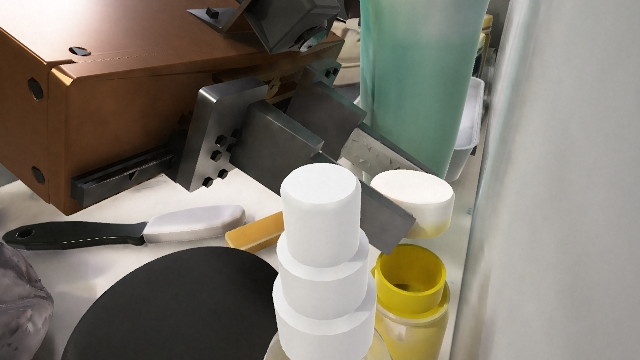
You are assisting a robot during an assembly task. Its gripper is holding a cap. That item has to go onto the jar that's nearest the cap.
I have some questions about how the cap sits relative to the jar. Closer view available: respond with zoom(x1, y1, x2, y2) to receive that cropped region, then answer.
zoom(300, 170, 490, 360)
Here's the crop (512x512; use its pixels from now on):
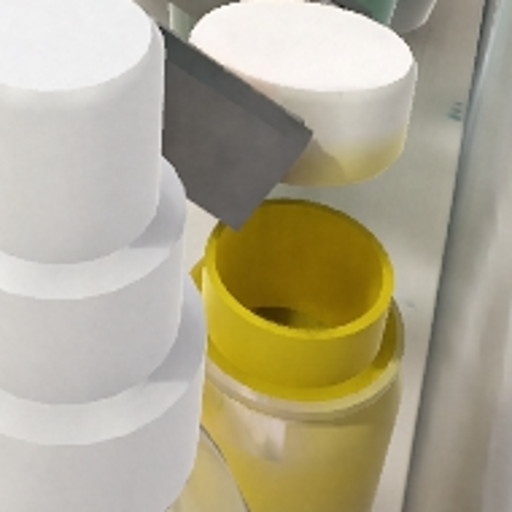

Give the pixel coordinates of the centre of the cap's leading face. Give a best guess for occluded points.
[288, 127]

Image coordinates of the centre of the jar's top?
[297, 262]

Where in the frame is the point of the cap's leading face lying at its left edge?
[180, 108]

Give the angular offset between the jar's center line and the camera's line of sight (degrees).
44

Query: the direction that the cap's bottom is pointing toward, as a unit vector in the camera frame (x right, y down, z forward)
[-0.04, 0.91, 0.42]

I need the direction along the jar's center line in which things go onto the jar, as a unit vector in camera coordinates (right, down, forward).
[0.03, 0.83, 0.56]

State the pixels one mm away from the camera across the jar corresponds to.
5.3

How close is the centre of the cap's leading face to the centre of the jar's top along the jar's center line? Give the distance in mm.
13 mm

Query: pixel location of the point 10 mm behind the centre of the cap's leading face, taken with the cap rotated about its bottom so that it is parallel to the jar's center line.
[296, 72]

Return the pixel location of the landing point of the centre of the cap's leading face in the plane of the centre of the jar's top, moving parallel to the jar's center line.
[279, 195]

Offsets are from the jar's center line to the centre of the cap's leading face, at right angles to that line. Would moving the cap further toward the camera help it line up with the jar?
Yes

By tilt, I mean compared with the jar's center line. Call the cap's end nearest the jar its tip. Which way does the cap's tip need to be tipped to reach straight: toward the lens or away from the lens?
Away from the lens, by 10°.

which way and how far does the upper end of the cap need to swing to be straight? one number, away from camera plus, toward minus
-10°
